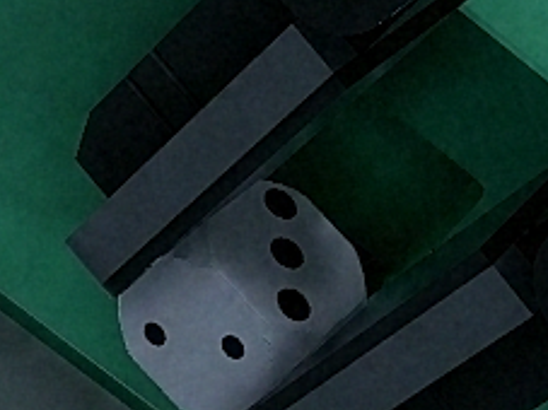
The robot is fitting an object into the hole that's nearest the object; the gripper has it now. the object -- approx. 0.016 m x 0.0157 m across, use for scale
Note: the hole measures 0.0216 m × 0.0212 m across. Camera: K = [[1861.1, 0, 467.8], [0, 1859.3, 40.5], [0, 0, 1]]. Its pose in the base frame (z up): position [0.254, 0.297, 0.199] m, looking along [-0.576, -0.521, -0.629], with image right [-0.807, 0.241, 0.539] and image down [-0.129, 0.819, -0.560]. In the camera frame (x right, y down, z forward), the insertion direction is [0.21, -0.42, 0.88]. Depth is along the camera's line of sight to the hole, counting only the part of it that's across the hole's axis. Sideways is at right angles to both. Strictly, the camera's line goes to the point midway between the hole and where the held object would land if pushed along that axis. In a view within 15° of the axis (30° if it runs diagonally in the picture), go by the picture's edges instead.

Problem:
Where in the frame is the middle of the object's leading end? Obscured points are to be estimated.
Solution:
(290, 264)

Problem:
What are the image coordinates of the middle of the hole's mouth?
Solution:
(341, 189)

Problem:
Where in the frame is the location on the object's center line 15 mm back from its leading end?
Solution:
(199, 335)

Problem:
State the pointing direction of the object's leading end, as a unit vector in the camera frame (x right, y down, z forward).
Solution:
[0.45, -0.32, 0.83]

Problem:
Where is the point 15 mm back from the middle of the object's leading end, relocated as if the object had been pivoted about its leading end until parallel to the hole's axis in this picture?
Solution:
(239, 354)

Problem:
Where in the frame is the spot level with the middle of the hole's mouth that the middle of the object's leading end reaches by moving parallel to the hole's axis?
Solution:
(318, 214)

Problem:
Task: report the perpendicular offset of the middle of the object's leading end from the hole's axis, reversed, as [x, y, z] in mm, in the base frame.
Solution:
[-0.6, -0.6, 3.9]

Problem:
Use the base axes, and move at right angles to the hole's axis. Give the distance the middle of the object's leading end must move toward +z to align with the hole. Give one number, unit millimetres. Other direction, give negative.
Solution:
3.9

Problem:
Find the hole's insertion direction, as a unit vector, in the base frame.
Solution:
[-0.62, -0.76, -0.20]

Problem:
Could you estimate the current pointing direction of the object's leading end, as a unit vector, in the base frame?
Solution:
[-0.80, -0.59, -0.10]

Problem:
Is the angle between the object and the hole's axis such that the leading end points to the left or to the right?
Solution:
right

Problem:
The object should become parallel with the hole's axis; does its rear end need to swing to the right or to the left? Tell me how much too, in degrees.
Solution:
right, 15°

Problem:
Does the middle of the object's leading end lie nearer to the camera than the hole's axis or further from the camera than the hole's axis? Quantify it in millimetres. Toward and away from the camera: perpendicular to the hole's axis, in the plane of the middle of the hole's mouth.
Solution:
further, 3.9 mm

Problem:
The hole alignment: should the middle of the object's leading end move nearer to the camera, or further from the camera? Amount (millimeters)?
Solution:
nearer, 3.9 mm

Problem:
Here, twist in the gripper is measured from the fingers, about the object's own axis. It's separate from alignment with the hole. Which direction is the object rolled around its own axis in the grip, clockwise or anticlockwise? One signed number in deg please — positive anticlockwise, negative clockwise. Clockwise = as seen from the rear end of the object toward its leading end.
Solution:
7
